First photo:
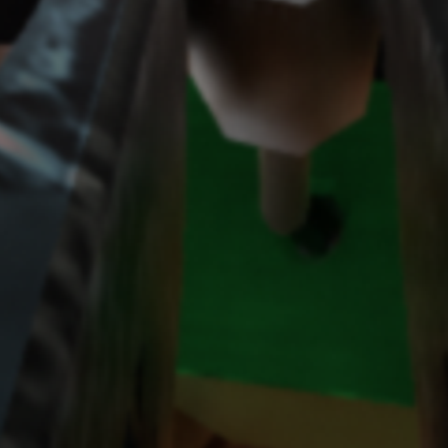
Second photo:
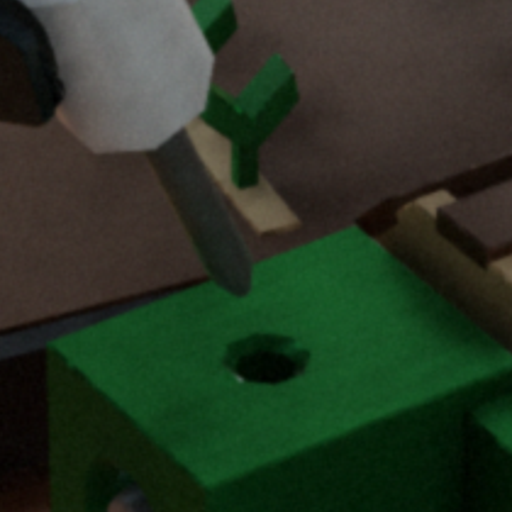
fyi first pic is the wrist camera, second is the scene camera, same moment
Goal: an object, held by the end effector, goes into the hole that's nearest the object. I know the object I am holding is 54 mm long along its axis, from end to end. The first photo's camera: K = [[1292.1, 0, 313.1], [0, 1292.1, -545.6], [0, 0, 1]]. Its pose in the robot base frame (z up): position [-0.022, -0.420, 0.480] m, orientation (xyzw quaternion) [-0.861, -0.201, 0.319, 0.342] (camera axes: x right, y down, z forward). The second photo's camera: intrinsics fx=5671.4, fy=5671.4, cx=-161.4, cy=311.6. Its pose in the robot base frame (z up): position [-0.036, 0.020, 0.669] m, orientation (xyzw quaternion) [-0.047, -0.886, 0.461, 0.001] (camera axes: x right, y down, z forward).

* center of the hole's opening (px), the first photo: (312, 220)
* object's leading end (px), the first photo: (285, 225)
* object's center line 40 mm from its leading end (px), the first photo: (285, 7)
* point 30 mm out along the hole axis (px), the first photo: (169, 87)
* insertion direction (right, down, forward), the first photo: [0.41, 0.72, 0.56]
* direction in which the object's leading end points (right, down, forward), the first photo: [-0.01, 0.78, 0.62]
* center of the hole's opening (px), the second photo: (265, 358)
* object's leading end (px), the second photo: (243, 290)
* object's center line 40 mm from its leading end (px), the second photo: (109, 37)
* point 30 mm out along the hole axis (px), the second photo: (266, 93)
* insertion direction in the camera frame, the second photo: [0.04, 0.82, 0.58]
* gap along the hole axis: 6.6 mm
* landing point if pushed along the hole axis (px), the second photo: (243, 347)
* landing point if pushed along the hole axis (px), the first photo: (313, 251)

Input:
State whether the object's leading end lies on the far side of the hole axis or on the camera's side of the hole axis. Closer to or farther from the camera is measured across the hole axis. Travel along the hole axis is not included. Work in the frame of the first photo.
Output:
camera's side

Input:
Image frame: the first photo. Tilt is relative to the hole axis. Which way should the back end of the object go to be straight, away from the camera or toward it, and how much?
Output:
Away from the camera, 19.3 degrees.

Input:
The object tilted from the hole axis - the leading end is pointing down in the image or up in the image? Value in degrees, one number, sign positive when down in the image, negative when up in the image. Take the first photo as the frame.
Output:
16.5

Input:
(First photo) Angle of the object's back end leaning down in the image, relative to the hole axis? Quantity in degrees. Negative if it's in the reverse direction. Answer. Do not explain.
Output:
-16.5

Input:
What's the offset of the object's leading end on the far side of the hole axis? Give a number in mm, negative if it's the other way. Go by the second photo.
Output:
1.8

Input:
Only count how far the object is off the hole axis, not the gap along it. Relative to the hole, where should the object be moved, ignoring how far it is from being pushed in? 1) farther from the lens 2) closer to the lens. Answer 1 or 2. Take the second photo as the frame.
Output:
2
